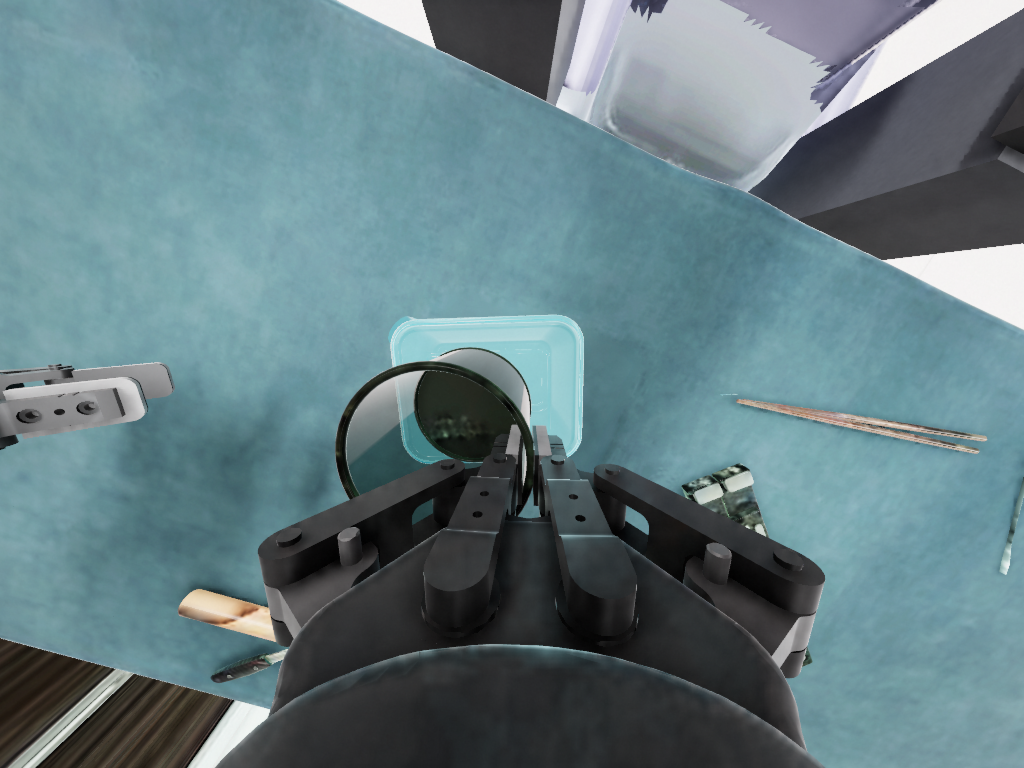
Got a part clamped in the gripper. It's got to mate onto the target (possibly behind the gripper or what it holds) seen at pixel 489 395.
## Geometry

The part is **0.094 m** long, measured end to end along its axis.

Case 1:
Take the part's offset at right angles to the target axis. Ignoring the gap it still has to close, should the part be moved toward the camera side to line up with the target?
Yes
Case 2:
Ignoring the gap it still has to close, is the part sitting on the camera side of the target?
No
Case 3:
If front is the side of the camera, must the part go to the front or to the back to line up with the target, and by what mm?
To the front, 8 mm.
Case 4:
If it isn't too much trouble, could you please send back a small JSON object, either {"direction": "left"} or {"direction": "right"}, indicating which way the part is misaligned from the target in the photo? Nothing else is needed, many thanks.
{"direction": "left"}
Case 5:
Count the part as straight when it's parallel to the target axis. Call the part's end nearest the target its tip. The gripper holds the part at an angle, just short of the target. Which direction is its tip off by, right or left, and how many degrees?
Right, 4 degrees
